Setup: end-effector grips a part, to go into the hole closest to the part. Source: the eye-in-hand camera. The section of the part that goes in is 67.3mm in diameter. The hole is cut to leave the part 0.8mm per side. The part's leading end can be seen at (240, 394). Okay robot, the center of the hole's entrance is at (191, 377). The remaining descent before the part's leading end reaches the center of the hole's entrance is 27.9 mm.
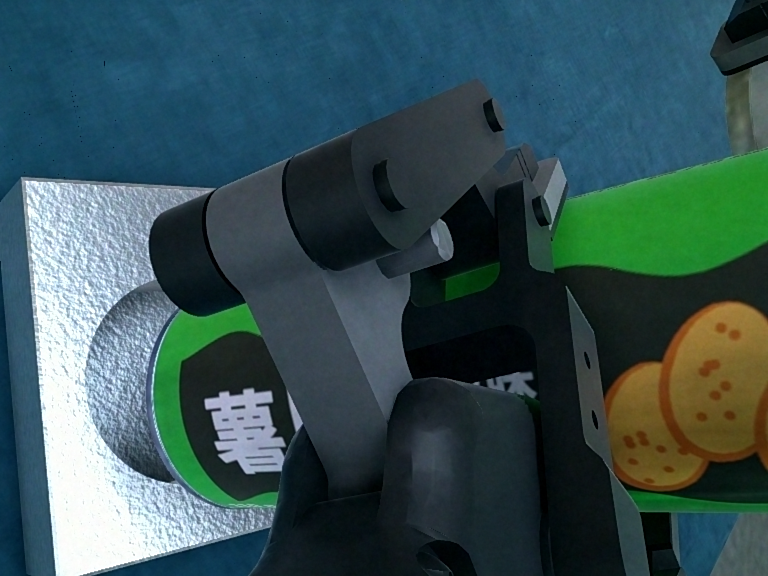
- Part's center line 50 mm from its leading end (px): (367, 378)
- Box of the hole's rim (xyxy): [85, 276, 280, 484]
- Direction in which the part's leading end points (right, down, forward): [-0.79, 0.17, 0.59]
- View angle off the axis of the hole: 25°
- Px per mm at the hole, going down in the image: 3.0
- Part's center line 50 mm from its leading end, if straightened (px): (334, 377)
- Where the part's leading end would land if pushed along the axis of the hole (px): (200, 401)
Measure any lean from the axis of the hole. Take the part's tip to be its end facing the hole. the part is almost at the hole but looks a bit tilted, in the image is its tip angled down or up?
its tip is angled up.
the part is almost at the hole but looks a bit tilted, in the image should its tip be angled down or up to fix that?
its tip should be angled down.
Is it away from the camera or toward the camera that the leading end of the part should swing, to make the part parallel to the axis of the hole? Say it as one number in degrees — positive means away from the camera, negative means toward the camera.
13
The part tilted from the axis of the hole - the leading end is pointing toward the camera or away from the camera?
Toward
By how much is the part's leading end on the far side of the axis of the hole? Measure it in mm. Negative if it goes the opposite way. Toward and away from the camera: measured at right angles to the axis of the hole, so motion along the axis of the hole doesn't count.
1.6
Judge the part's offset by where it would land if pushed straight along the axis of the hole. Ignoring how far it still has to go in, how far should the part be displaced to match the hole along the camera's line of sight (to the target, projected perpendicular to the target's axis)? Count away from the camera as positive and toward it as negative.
-1.6 mm
